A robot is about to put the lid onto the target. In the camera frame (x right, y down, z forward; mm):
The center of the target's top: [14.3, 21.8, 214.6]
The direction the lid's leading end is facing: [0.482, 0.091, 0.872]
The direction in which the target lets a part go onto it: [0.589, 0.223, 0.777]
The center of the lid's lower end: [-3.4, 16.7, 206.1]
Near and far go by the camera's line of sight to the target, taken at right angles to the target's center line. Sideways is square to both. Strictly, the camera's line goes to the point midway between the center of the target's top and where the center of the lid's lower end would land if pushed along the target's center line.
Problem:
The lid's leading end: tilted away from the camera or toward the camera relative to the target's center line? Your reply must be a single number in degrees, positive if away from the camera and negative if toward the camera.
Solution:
9

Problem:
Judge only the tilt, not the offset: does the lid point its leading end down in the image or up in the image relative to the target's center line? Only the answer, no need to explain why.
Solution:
Up

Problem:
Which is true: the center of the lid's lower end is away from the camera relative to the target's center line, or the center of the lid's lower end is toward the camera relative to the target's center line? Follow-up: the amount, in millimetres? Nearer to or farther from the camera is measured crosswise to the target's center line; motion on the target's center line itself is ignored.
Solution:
Away, 9.0 mm
